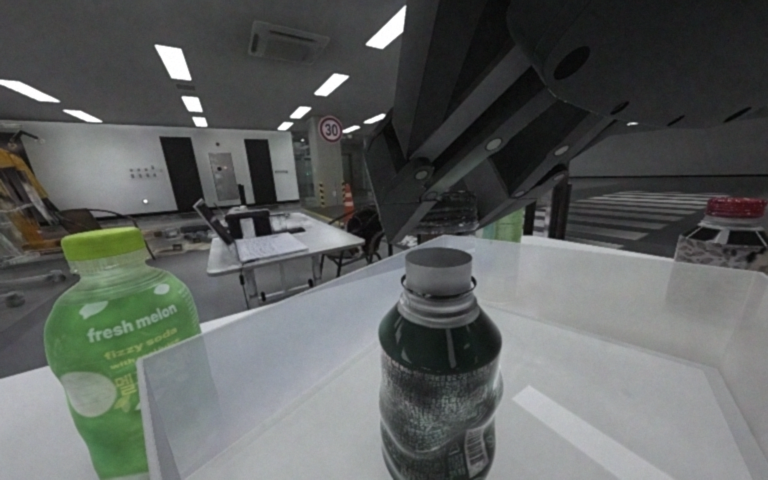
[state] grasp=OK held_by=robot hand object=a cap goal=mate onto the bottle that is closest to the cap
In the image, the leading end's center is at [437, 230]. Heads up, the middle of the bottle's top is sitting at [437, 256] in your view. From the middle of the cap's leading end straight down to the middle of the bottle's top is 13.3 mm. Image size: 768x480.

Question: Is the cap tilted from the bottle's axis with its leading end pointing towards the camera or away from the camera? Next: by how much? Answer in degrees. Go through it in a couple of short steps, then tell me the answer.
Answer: If it were straight, the cap would be seen about 78° from end-on
It's seen about 86° from end-on
Its rear end leans 86 - 78 = 8° away from the camera, so its leading end points towards the camera
Final answer: Towards, 8 degrees

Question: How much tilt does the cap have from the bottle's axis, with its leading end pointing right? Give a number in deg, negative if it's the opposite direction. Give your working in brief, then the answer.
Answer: Leading end at [437, 230]
10 mm back along its center line: [436, 210]
If it were straight, that would be at [437, 211]
The difference has a component of 0.9 px left
At about 2.07 px/mm, that's 0.9 / 2.07 = 0.4 mm
Its rear end leans asin(0.4 / 10) = 2° that way, so its leading end points right
Final answer: 2

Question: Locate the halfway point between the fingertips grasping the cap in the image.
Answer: [423, 217]

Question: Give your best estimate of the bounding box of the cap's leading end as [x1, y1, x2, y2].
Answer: [399, 228, 478, 234]

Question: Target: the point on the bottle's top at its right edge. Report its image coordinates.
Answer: [472, 256]

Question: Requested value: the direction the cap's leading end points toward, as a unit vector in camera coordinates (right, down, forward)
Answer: [0.07, 0.99, 0.09]

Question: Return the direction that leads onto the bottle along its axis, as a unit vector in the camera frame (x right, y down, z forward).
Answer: [0.05, 0.97, 0.24]

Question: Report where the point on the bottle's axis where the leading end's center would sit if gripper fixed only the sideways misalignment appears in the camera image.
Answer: [437, 230]

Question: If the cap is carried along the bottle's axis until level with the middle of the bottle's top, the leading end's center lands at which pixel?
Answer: [437, 256]
